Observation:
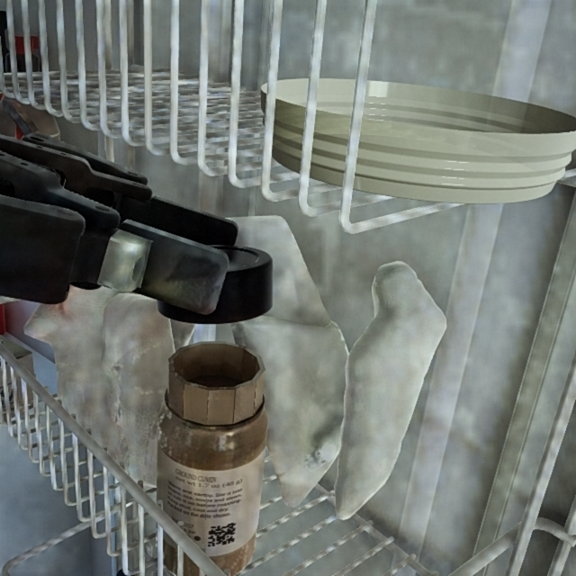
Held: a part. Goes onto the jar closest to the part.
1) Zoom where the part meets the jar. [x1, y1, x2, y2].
[100, 240, 300, 440]
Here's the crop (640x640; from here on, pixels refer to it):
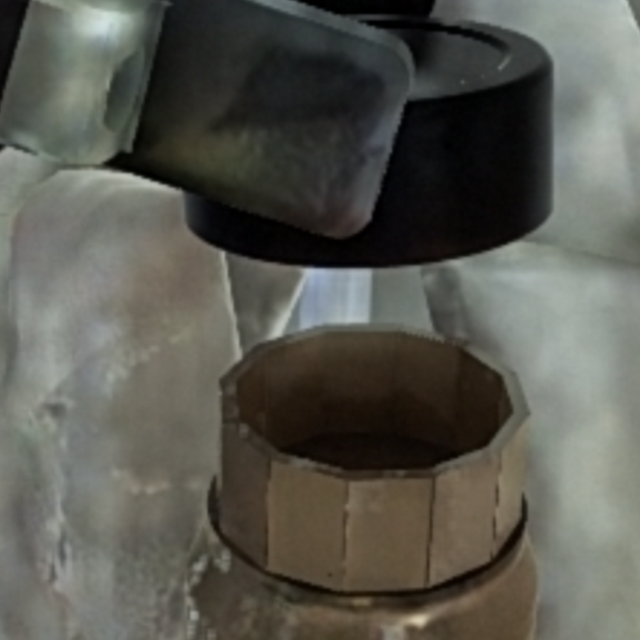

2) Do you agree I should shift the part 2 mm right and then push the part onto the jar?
Not yet. Swing the part's tail end 5° right and 7° toward the camera, pivoting on its lower end. Then make that move, and guide it straight on.
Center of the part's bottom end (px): [370, 205]
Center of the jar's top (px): [374, 394]
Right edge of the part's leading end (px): [556, 201]
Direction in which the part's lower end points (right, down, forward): [0.00, 0.96, 0.29]

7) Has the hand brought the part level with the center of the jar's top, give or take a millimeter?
No
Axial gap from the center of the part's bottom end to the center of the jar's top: 26 mm
